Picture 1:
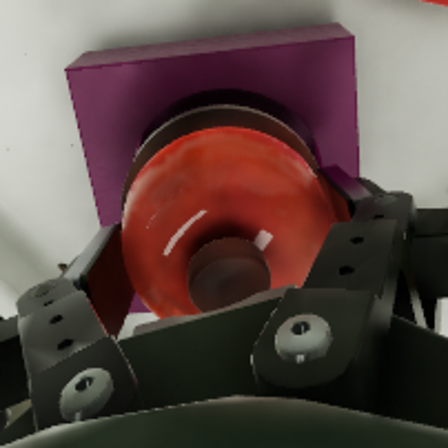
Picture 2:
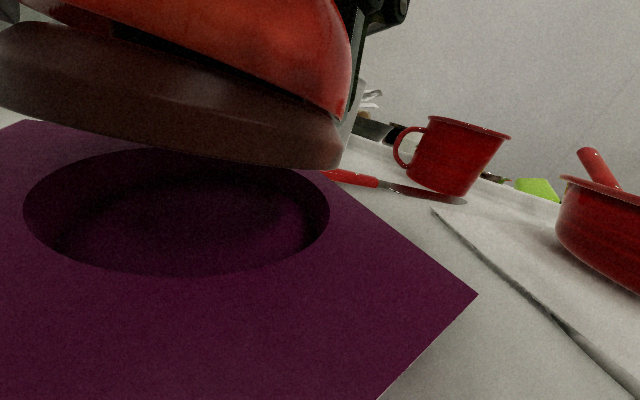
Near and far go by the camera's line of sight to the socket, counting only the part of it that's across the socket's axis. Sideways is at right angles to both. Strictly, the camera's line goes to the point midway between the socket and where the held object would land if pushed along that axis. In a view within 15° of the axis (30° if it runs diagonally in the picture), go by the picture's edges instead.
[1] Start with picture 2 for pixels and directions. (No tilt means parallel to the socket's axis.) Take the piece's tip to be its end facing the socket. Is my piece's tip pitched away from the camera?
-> No.
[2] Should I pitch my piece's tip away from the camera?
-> Yes.
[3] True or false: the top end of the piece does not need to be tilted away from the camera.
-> True
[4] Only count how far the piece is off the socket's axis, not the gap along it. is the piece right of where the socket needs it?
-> no
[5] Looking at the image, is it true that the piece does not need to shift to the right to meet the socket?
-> No
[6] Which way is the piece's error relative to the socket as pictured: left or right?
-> Left
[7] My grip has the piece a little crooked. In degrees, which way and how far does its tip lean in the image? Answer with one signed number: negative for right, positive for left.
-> 3°
